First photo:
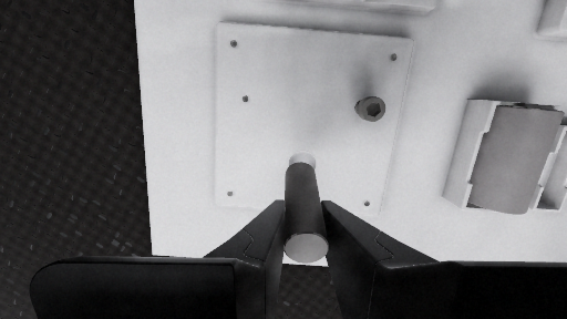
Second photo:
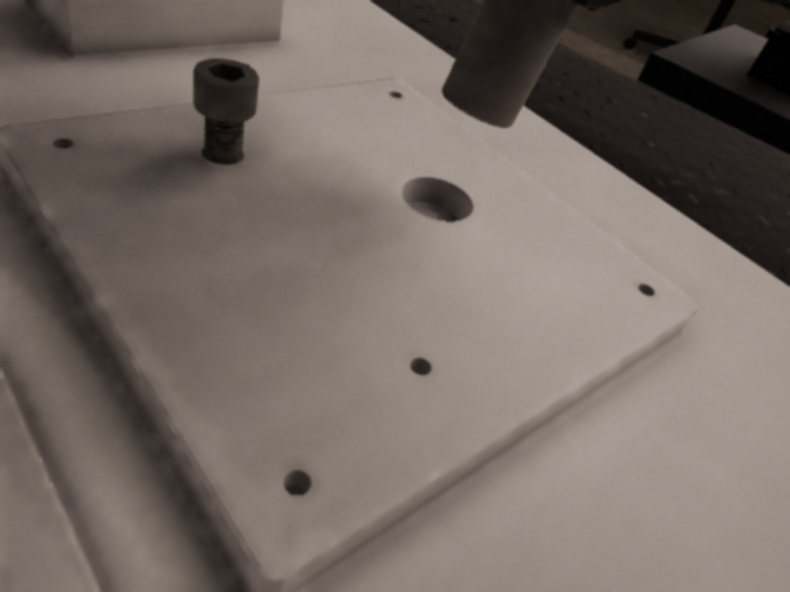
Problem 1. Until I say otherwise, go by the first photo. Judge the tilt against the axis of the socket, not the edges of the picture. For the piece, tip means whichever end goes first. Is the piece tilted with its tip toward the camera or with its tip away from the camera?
It's tilted 13° with its tip toward the camera.

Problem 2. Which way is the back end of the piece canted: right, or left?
It's canted left.

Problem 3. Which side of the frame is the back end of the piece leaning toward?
Left

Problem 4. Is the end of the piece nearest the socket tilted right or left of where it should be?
right

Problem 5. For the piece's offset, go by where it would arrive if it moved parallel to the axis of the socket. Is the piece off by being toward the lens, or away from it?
Toward the lens, 2.1 mm.

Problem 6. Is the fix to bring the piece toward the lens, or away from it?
Away from the lens, 2.1 mm.

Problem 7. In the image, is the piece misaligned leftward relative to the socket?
Yes

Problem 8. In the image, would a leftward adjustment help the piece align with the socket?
No

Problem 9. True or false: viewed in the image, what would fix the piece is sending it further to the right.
True
